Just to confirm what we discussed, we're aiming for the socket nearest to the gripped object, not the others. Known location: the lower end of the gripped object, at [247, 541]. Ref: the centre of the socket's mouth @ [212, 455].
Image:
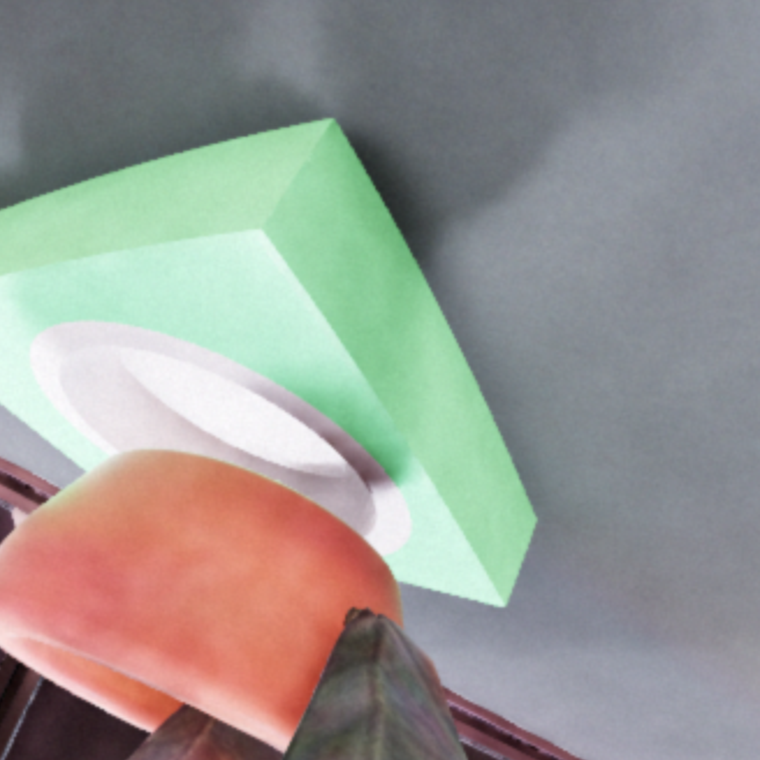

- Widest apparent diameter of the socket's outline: 352 px
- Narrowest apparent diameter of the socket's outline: 121 px
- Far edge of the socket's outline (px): [196, 500]
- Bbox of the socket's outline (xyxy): [60, 346, 376, 542]
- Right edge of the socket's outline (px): [367, 535]
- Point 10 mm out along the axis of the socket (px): [190, 496]
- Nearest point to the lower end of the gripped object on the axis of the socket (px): [168, 539]
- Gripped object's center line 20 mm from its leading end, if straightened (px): [193, 651]
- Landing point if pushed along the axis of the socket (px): [297, 441]
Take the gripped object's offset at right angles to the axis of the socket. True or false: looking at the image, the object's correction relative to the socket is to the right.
False
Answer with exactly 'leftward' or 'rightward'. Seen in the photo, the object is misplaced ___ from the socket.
rightward
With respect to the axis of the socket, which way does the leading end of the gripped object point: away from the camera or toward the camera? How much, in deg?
6.5° away
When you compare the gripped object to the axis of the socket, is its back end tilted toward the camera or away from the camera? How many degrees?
6.5° toward
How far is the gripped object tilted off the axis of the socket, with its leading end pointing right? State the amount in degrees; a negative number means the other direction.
-0.7
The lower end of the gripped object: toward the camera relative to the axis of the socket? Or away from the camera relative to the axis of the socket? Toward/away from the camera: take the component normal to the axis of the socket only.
Toward
